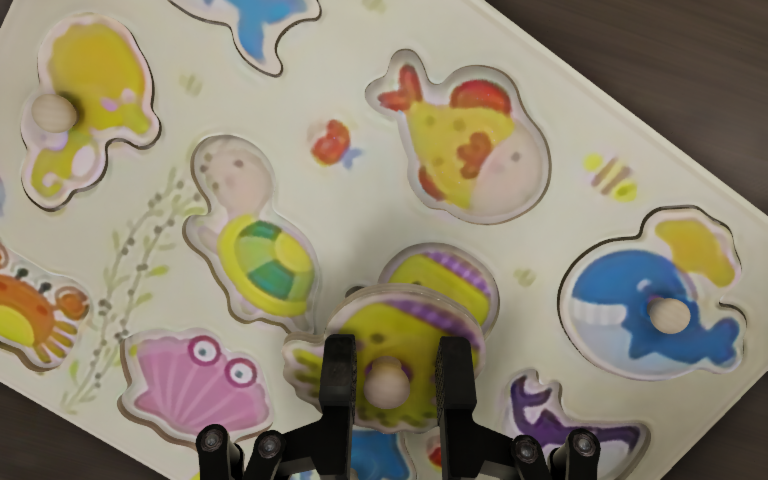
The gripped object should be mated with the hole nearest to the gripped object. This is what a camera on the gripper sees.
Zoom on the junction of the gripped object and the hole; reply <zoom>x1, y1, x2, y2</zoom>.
<zoom>210, 130, 550, 470</zoom>
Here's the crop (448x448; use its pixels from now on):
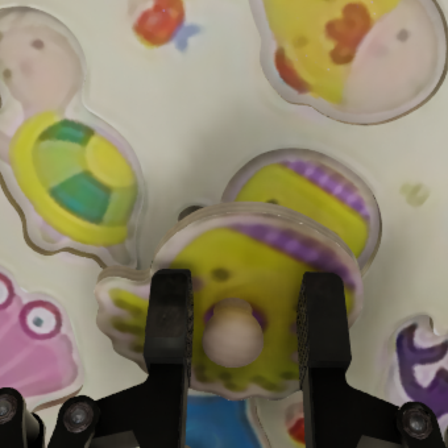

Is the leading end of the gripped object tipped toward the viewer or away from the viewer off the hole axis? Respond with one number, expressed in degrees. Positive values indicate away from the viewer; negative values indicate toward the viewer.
-18

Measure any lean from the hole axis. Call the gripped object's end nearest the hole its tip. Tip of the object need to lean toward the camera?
No

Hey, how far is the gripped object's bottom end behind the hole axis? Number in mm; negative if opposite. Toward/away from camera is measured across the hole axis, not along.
-4.0

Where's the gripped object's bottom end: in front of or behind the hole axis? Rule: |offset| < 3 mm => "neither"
In front
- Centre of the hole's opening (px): x=281, y=251
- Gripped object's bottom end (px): x=231, y=309
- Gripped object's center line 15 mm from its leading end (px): x=231, y=363
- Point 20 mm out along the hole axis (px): x=286, y=281
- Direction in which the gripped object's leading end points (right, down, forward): [0.01, -0.52, 0.85]
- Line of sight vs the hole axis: 23 degrees
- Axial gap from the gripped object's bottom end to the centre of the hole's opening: 40.2 mm
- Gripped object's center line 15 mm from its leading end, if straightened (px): x=230, y=345
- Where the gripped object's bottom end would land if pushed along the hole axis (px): x=233, y=241
